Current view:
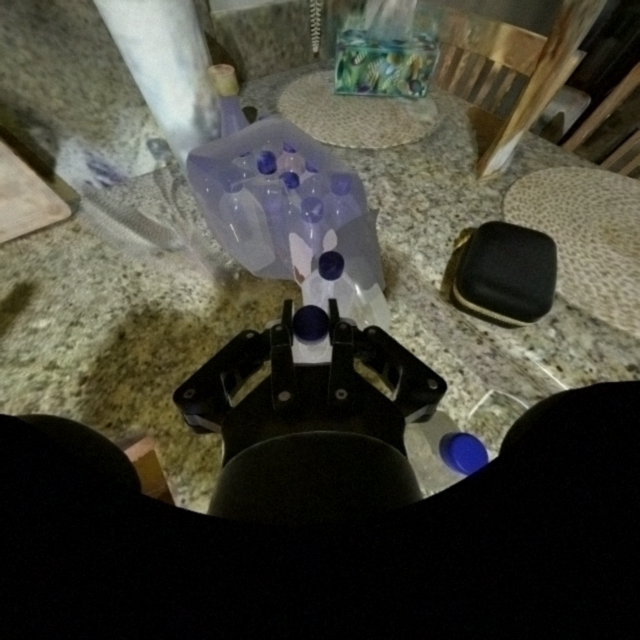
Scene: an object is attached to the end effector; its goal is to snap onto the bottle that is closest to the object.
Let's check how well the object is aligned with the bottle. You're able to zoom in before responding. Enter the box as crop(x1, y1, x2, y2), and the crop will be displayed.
crop(260, 280, 360, 380)
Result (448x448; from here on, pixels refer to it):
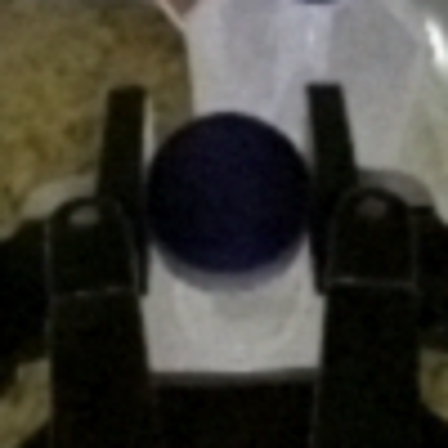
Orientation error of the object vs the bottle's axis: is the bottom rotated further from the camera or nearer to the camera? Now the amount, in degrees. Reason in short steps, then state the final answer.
If it were straight, the object would be seen about 23° from end-on
It's seen about 16° from end-on
Its tail end leans 23 - 16 = 7° nearer to the camera, so its bottom points further from the camera
So: further, 7°
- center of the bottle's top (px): (240, 263)
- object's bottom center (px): (228, 218)
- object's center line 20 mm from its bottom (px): (226, 185)
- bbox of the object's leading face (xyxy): [149, 143, 308, 297]
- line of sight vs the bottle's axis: 21°
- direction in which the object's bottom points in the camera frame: [-0.02, 0.32, 0.95]
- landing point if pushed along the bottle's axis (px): (230, 264)
